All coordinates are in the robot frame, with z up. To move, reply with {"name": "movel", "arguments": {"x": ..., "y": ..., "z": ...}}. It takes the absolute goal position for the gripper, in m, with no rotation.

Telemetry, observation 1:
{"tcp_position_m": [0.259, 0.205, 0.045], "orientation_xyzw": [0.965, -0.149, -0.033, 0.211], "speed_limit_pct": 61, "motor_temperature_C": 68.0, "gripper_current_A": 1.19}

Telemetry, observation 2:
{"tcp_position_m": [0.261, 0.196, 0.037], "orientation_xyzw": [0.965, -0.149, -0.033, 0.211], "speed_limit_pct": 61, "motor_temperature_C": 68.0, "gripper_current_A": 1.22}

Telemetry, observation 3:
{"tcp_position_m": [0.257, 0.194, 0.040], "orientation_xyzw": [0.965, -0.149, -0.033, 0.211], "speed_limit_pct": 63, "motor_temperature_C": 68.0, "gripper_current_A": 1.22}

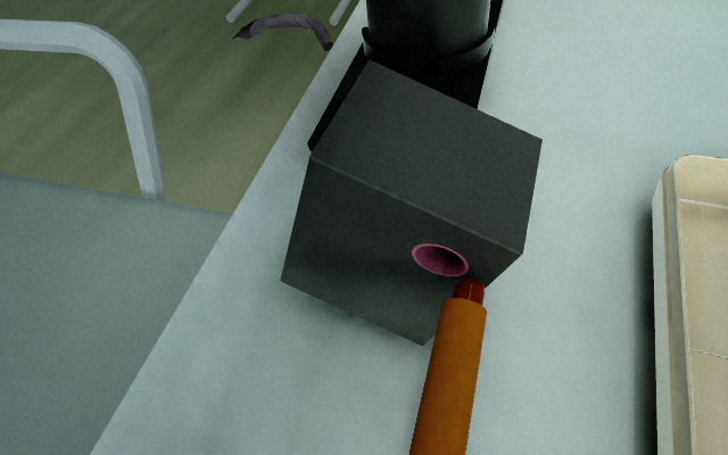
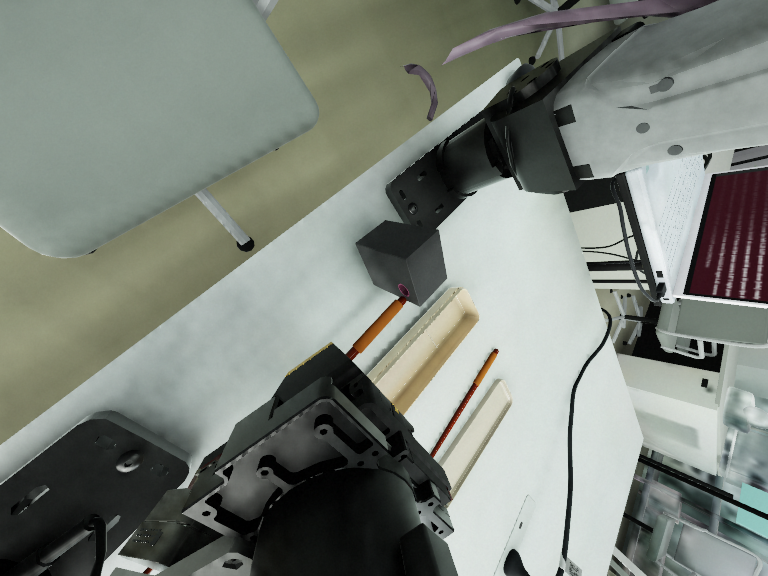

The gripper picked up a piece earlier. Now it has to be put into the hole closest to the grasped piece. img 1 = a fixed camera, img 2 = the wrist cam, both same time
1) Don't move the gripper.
{"name": "movel", "arguments": {"x": 0.257, "y": 0.194, "z": 0.040}}
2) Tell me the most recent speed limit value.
63%
